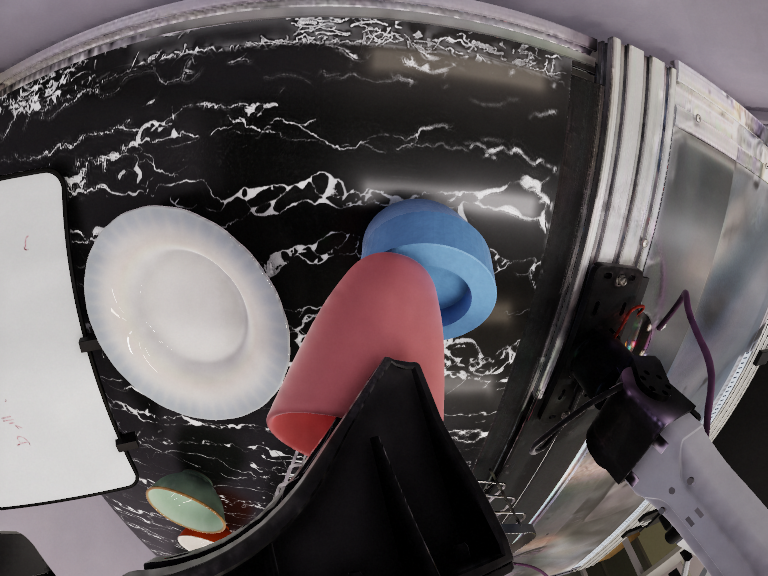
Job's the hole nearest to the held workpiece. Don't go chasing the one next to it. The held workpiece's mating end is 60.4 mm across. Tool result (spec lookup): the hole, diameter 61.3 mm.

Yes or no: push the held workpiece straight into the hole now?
No. Swing the held workpiece's rear end 5° right, pivoting on its leading end. Shift the held workpiece 2.2 cm right and 1.6 cm away from the camera. Then guide it straight in.
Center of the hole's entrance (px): (425, 300)
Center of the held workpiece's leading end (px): (391, 282)
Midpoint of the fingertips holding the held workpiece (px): (372, 361)
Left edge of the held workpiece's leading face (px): (352, 277)
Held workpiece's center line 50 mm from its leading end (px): (376, 348)
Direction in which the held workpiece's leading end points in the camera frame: [0.18, -0.70, 0.69]
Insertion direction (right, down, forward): [0.10, -0.72, 0.69]
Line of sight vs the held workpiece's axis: 45°
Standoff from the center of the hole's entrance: 0.2 cm
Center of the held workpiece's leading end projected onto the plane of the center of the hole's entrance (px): (392, 280)
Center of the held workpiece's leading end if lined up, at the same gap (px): (425, 302)
